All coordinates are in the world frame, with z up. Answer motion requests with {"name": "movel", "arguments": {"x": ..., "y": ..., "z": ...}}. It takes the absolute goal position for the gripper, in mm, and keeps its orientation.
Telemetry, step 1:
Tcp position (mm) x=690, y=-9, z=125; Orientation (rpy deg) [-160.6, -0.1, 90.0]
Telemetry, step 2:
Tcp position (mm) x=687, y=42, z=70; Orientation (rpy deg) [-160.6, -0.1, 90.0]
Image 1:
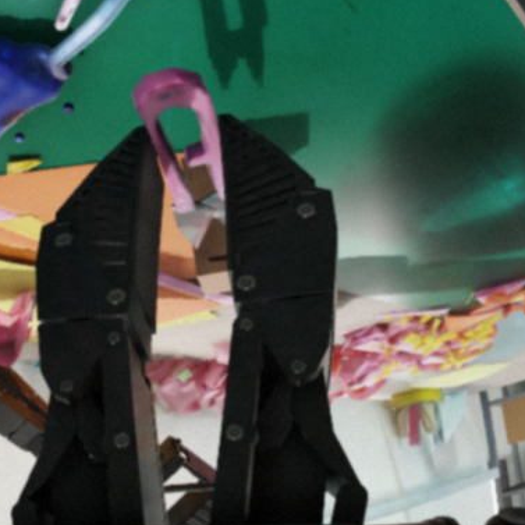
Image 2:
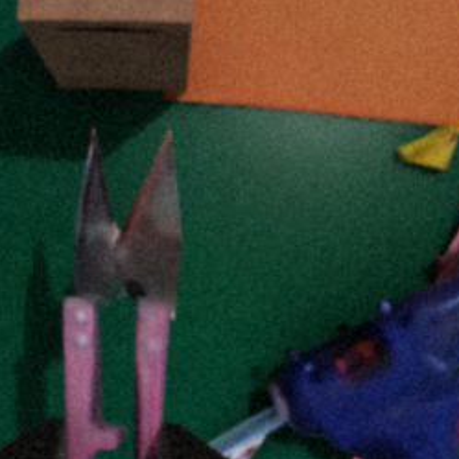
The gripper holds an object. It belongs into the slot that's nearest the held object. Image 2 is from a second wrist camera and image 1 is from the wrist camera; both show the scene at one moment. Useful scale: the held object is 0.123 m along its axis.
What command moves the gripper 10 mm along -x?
{"name": "movel", "arguments": {"x": 677, "y": 42, "z": 70}}
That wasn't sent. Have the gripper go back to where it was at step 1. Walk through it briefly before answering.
Now at x=687, y=42, z=70
Move by x=3, y=-51, z=55
x: 687 + 3 = 690
y: 42 - 51 = -9
z: 70 + 55 = 125
Answer: {"name": "movel", "arguments": {"x": 690, "y": -9, "z": 125}}
